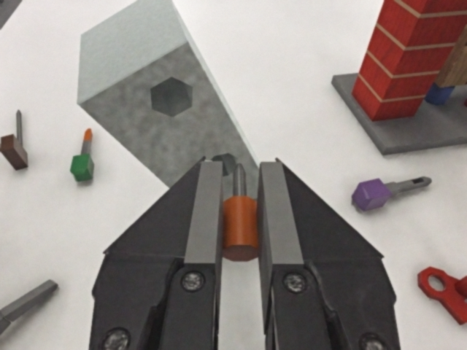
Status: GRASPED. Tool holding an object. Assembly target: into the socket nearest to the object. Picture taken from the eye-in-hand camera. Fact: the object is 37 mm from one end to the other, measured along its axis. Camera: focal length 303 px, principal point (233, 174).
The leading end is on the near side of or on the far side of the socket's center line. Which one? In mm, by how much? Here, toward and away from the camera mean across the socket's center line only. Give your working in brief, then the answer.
Leading end at (239, 164), socket at (221, 166)
Gap along the axis ≈ 4.2 mm
Pushed straight in, it lands at (236, 156)
Its miss has a component of 3.4 px to the near side
Scale that way ≈ 1.66 px/mm
Offset = 3.4 / 1.66 = 2.0 mm
So: 2.0 mm to the near side
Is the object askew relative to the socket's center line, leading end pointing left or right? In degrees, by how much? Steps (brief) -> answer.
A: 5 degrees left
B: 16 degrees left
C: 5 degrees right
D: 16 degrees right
Leading end at (239, 164)
30 mm back along its center line: (240, 233)
If it were straight, that would be at (266, 229)
The difference has a component of 26.3 px left
At about 3.08 px/mm, that's 26.3 / 3.08 = 8.5 mm
Its rear end leans asin(8.5 / 30) = 16° that way, so its leading end points right
So: D
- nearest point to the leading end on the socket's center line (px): (224, 173)
